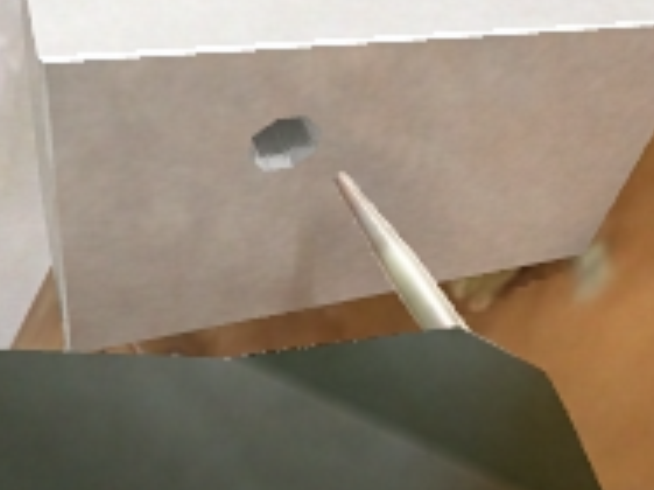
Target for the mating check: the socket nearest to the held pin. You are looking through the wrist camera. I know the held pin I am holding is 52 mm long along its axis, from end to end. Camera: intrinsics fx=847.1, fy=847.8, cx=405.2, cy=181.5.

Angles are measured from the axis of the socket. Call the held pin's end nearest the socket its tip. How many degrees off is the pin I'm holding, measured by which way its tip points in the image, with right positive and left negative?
-10°
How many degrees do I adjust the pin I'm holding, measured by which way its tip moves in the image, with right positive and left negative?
10°
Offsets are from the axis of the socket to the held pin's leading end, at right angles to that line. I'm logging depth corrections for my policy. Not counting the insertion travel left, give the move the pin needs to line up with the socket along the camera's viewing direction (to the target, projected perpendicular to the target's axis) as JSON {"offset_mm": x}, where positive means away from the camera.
{"offset_mm": -4}
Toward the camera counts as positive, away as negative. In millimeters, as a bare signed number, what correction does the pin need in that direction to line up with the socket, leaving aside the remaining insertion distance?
4
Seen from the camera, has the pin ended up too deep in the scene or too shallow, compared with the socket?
Too deep
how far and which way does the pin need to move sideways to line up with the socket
4 mm left
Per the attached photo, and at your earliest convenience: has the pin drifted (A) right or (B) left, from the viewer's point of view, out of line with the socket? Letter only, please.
A
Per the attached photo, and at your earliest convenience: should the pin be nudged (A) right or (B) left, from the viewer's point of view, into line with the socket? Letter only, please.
B
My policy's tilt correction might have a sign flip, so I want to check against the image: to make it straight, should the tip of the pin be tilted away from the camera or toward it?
The tip should be tilted away from the camera.
